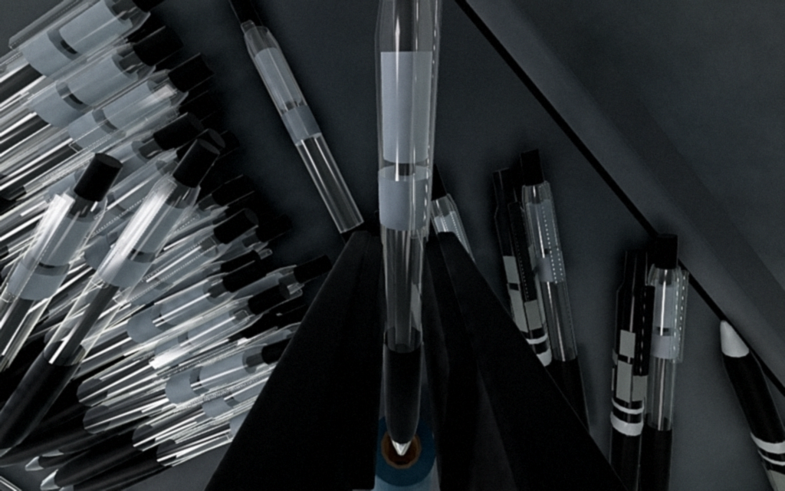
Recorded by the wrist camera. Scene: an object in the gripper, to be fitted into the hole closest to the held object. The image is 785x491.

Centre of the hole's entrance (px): [400, 445]
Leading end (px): [401, 452]
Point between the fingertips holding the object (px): [403, 278]
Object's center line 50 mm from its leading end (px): [402, 356]
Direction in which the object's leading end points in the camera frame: [0.01, 0.86, 0.51]
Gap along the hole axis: 1.6 mm
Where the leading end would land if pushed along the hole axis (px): [401, 454]
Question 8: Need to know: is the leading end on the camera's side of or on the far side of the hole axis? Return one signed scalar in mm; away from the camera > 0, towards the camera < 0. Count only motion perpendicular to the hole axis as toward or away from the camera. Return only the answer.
-2.8
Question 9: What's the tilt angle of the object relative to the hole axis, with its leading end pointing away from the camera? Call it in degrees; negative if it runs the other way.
-4
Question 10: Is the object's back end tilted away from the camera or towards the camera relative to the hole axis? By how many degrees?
Away, 4°
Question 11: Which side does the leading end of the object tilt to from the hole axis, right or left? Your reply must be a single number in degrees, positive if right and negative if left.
0
